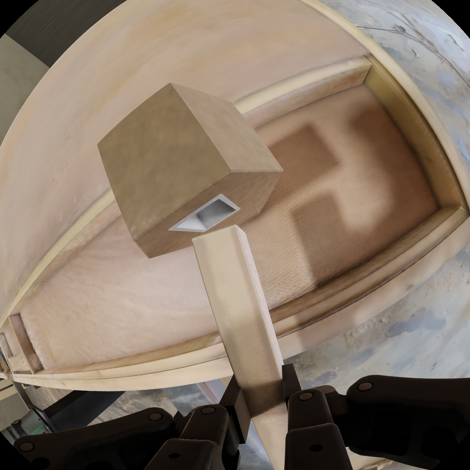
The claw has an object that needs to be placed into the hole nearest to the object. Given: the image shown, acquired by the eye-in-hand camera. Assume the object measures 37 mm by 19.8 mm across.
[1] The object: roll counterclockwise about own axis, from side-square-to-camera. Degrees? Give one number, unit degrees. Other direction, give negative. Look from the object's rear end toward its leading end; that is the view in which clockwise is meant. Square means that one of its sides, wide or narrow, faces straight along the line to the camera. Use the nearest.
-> 10
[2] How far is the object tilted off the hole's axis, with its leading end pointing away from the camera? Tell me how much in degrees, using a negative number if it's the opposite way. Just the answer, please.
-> 1
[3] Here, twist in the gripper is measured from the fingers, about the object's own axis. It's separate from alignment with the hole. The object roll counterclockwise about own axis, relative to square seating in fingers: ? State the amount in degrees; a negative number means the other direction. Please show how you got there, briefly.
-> Across its leading end, its midline runs from (203, 241) to (241, 228)
Square in the fingers, that would run from (203, 241) to (241, 229)
So it's rolled about 1° counterclockwise
Answer: 1
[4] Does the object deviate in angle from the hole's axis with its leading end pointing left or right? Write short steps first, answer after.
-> Leading end at (222, 235)
50 mm back along its center line: (251, 332)
If it were straight, that would be at (274, 321)
The difference has a component of 24.9 px left
At about 2.03 px/mm, that's 24.9 / 2.03 = 12.3 mm
Its rear end leans asin(12.3 / 50) = 14° that way, so its leading end points right
Answer: Right
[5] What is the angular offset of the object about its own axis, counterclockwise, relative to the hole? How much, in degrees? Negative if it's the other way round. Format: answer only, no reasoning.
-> -4
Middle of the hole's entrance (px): (210, 217)
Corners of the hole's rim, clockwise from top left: (176, 227), (218, 198), (236, 210), (205, 230)
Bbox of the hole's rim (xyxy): [176, 198, 236, 230]
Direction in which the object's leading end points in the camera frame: [-0.28, -0.95, 0.12]
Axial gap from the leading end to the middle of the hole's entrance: 11.3 mm
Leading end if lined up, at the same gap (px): (221, 236)
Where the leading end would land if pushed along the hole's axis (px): (210, 215)
